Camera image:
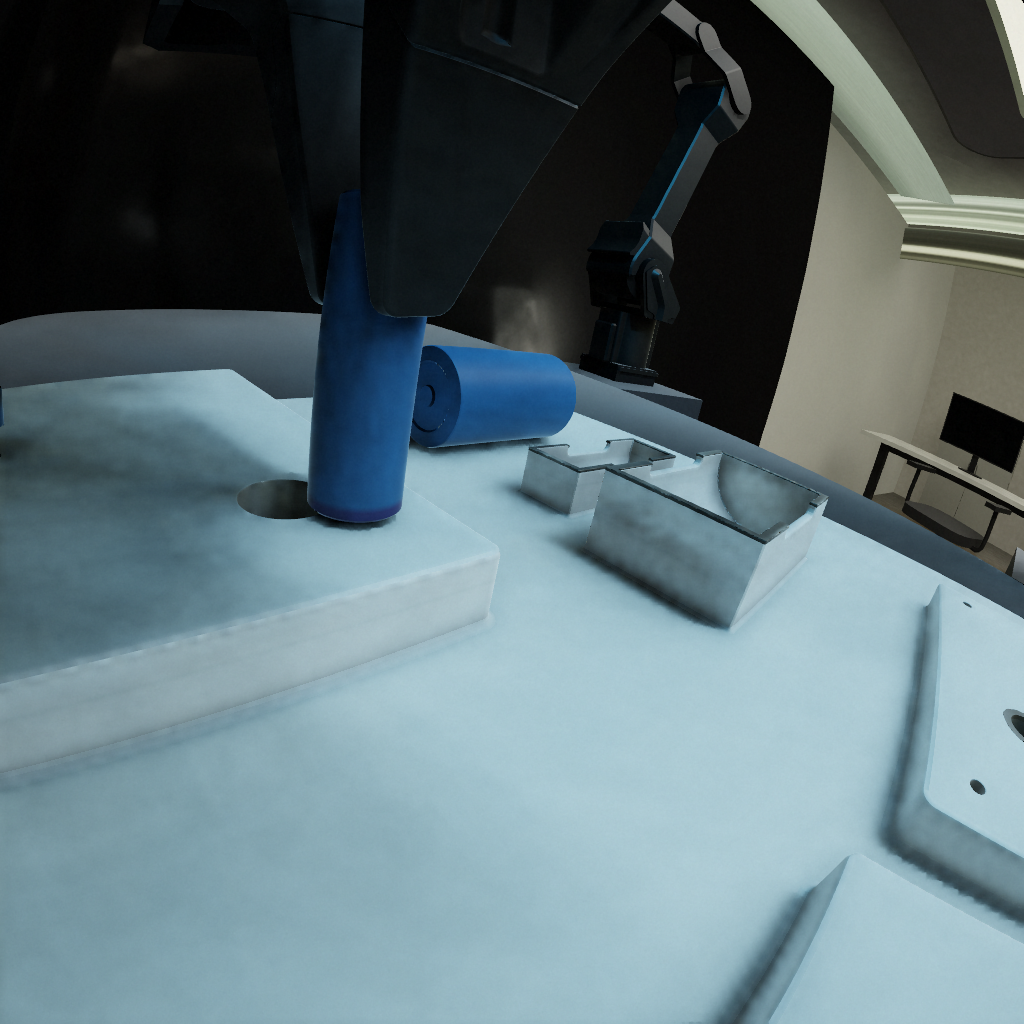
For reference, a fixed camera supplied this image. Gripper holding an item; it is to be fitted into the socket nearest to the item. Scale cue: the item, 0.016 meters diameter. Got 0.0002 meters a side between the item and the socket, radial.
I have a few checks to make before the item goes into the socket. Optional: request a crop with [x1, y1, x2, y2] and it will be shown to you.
[190, 210, 580, 600]
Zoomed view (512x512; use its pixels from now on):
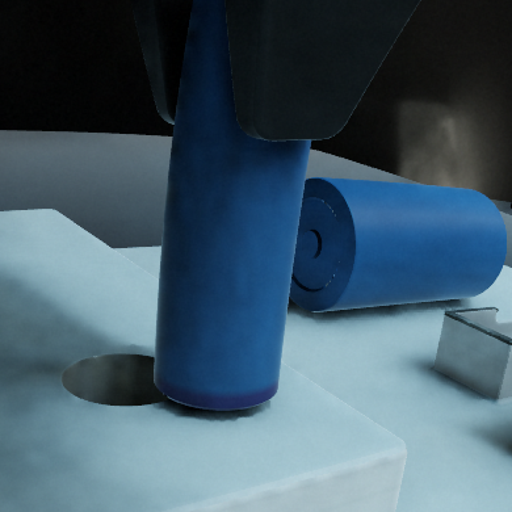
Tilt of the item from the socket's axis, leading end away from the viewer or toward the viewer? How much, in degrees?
toward, 1°
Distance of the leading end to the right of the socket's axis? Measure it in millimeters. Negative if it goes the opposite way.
12.0
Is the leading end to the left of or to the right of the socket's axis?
right
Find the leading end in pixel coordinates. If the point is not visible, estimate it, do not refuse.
x=215, y=384
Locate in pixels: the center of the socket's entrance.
x=124, y=377
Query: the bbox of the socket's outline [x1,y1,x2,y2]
[62, 353, 187, 404]
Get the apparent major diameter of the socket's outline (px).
125 px
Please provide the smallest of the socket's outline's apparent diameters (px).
51 px
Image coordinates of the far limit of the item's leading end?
x=213, y=361
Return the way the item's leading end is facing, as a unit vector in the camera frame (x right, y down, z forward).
[-0.18, 0.91, 0.37]
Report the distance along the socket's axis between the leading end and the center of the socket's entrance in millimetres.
1.2 mm
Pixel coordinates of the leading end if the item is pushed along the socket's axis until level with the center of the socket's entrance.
x=215, y=393
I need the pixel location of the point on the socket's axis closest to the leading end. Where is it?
x=124, y=368
